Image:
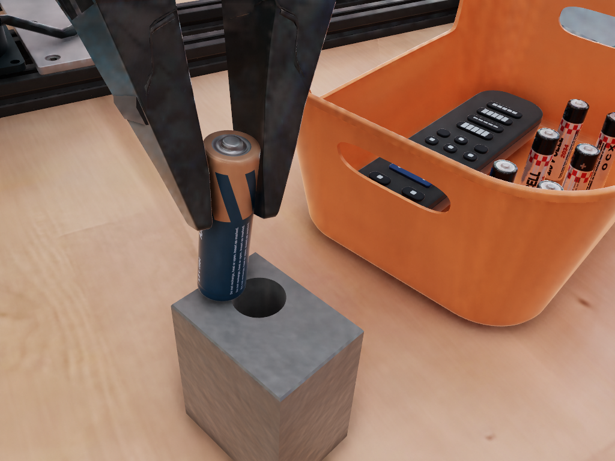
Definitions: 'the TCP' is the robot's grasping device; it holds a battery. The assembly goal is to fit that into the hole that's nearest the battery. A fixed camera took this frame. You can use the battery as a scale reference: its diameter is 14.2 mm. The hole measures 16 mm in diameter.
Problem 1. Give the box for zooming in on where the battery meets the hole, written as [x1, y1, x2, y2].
[80, 150, 340, 410]
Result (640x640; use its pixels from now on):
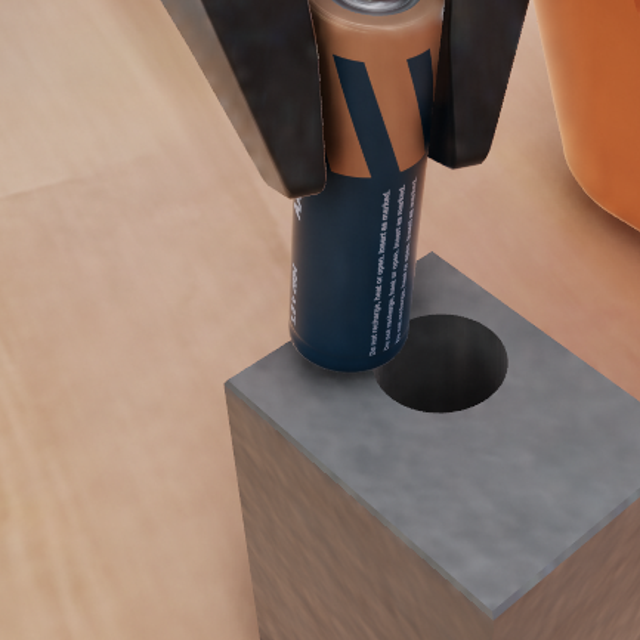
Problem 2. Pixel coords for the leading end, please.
(348, 331)
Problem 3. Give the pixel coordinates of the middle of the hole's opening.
(440, 361)
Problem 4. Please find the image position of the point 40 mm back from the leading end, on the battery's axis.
(368, 61)
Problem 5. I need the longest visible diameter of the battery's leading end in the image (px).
120 px
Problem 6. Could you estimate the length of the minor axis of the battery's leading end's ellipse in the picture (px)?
86 px
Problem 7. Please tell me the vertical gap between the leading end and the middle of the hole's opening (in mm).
1 mm
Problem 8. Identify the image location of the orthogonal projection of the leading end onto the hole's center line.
(440, 354)
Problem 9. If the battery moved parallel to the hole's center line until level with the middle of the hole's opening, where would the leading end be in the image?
(348, 338)
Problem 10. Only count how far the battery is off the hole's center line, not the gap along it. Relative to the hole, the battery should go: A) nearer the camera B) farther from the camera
A
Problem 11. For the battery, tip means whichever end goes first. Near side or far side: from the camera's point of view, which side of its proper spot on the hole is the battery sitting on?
Far side
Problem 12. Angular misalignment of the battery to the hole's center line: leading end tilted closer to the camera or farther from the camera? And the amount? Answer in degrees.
Farther, 1°
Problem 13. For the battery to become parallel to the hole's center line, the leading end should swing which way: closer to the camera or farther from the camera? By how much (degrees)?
Closer, 1°
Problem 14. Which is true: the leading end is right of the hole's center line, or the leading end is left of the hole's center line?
Left
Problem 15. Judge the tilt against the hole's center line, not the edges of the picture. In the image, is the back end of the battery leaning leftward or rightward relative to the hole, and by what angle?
Rightward, 5°
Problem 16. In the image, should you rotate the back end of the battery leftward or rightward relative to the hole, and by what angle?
Leftward, 5°
